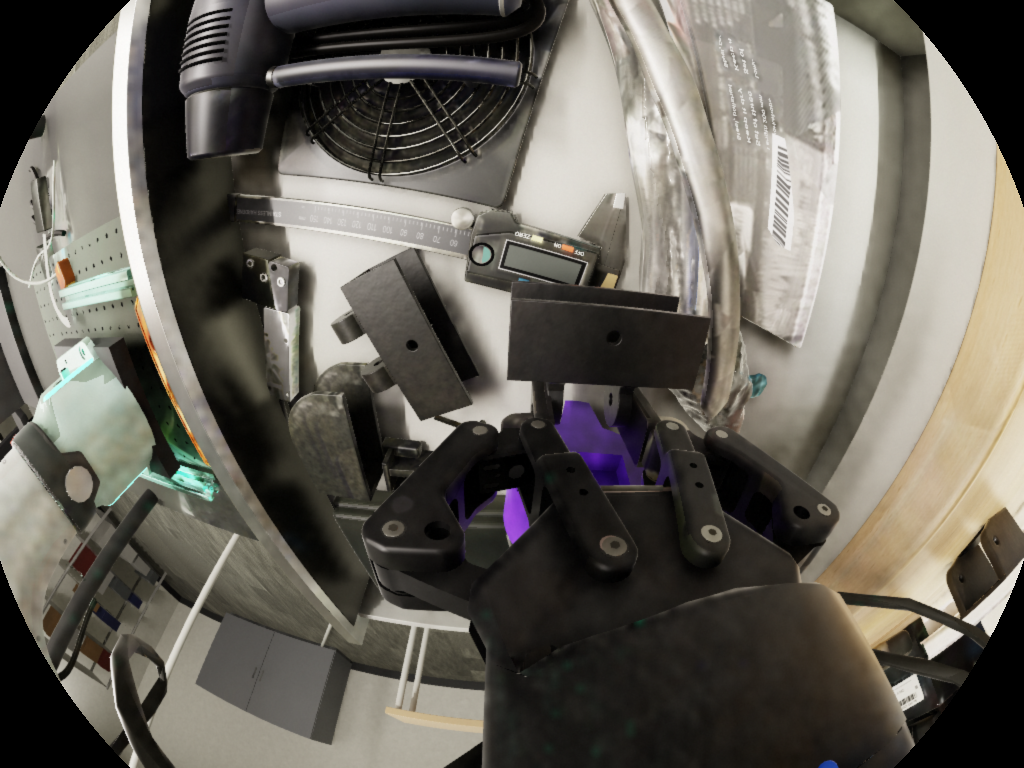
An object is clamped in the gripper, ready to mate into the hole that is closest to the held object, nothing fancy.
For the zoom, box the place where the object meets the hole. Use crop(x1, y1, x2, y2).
crop(360, 240, 700, 580)
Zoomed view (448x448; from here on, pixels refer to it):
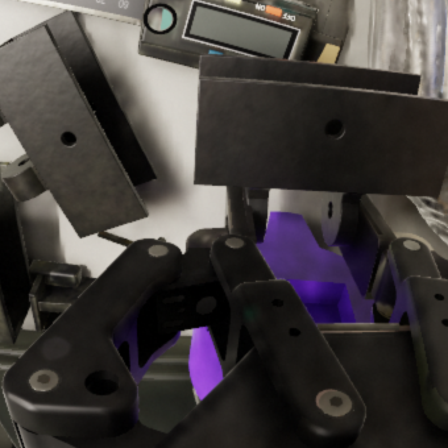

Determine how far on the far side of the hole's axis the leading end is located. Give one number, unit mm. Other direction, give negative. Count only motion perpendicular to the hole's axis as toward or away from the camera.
7.5

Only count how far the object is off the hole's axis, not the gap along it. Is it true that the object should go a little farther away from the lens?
No

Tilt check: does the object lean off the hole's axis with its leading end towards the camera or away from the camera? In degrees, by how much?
3° towards

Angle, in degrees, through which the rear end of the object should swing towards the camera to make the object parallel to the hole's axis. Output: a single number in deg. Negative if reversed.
3

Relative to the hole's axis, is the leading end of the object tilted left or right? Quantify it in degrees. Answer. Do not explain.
4° right

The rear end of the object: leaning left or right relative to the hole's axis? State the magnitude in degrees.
4° left

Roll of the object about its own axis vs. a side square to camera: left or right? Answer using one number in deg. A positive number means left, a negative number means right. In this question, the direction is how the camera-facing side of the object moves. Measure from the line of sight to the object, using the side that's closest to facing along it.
-14

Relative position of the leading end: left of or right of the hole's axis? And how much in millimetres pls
9.8 mm left

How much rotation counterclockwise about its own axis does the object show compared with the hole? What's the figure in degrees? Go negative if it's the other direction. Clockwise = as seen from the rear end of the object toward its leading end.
2
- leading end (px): (291, 239)
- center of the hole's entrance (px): (302, 303)
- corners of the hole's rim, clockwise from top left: (248, 275), (345, 283), (358, 333), (251, 326)
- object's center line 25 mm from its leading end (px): (302, 173)
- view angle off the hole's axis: 48°
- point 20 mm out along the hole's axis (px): (315, 260)
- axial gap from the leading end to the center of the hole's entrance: 20.5 mm
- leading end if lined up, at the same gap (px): (316, 259)
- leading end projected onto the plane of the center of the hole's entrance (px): (280, 283)
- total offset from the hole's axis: 12.4 mm
